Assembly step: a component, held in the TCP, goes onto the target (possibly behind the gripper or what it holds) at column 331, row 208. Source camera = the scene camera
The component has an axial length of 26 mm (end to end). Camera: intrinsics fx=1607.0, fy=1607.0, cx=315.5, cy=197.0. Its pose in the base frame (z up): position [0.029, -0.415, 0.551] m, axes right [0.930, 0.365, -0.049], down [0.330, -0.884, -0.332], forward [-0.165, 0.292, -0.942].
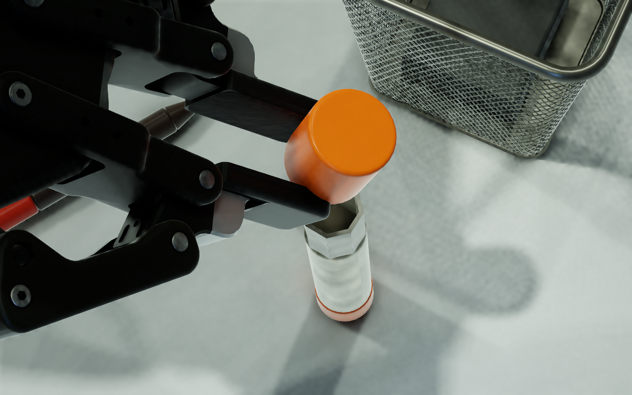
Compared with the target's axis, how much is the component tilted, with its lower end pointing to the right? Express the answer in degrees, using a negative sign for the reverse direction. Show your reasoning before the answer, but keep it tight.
Lower end at x=325, y=163
20 mm back along its center line: x=346, y=139
If it were straight, that would be at x=322, y=136
The difference has a component of 23.7 px to the right
At about 3.78 px/mm, that's 23.7 / 3.78 = 6.3 mm
Its back end leans asin(6.3 / 20) = 18° that way, so its lower end points to the left
Answer: -18
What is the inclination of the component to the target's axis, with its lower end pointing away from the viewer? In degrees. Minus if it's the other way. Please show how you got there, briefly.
Lower end at x=325, y=163
20 mm back along its center line: x=346, y=139
If it were straight, that would be at x=322, y=136
The difference has a component of 3.8 px toward the viewer
At about 3.52 px/mm, that's 3.8 / 3.52 = 1.1 mm
Its back end leans asin(1.1 / 20) = 3° that way, so its lower end points away from the viewer
Answer: 3
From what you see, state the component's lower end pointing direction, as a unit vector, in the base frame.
[-0.30, -0.10, -0.95]
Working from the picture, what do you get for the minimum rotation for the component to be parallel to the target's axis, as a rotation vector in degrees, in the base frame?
[6, -18, 0]
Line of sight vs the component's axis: 25°
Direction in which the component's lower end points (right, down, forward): [-0.27, 0.30, 0.91]
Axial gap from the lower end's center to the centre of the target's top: 38.1 mm
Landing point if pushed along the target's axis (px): x=331, y=208
